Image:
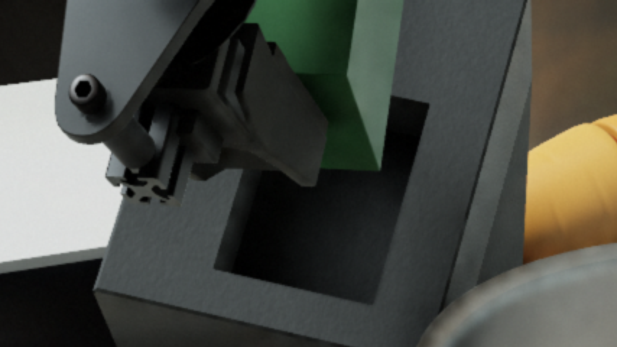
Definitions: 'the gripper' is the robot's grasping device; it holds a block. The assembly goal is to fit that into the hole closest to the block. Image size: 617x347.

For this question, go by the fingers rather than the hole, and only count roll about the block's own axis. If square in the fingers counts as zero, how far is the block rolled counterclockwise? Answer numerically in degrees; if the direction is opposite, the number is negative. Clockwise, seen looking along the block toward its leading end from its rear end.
4.7

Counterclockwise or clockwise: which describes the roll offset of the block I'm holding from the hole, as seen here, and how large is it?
Counterclockwise, 7.8°.

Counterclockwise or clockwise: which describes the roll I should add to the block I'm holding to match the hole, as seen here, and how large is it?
Clockwise, 7.8°.

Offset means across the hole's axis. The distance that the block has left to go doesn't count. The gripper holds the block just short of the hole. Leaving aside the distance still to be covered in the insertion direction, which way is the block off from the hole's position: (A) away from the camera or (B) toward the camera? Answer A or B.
A

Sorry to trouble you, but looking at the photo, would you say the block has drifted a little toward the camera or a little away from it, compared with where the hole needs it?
away

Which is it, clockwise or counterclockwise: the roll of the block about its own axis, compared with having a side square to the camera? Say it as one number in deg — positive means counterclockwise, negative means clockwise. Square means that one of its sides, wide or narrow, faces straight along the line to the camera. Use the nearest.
-25.7

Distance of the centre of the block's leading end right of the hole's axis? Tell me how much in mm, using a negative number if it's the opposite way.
3.7

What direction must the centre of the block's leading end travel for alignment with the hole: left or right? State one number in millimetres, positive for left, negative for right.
3.7

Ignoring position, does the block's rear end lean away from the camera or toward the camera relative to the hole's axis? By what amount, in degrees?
away, 2.5°

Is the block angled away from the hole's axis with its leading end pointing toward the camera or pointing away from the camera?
toward

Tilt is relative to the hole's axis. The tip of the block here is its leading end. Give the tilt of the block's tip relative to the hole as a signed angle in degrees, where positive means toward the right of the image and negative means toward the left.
+4.9°

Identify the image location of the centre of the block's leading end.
(321, 74)

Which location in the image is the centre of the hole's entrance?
(322, 185)

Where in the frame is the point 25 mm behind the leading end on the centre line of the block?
(297, 8)

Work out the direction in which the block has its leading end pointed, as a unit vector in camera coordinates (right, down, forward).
[0.19, 0.39, 0.90]

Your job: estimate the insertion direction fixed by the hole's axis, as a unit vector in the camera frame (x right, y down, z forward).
[0.10, 0.37, 0.92]

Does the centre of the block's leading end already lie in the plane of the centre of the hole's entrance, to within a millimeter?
no
